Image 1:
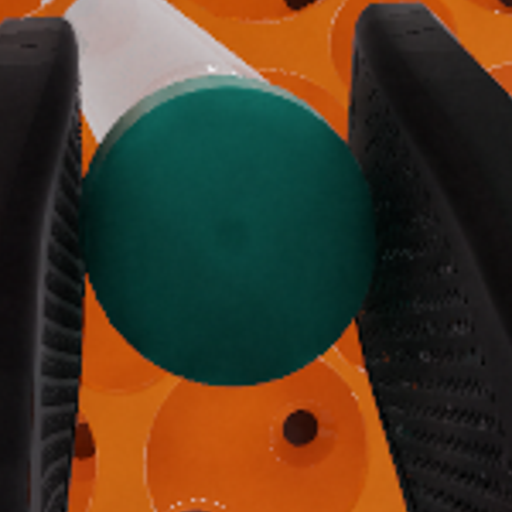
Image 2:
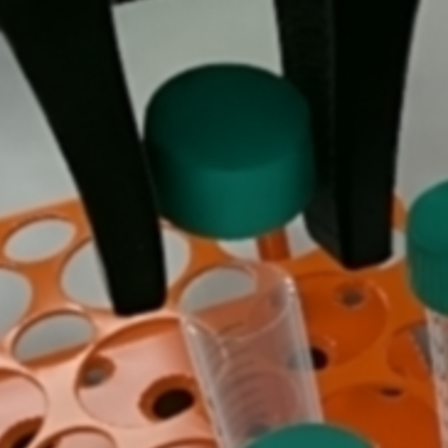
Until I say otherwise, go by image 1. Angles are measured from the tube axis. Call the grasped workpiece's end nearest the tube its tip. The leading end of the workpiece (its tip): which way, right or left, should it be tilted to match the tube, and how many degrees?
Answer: Left, 8°
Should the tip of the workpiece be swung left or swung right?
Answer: It should be swung left.
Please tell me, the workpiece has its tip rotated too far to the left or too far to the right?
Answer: Too far to the right.
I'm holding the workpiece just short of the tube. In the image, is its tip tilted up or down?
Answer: Down
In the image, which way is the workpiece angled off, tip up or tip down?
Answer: Tip down
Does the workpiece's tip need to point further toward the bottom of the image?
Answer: No
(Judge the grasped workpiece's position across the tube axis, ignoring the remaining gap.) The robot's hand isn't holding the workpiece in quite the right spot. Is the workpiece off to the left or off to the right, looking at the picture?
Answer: It's off to the left.
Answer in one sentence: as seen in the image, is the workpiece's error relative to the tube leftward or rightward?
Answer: Its error is leftward.
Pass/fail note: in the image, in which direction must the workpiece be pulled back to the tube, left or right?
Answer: Right
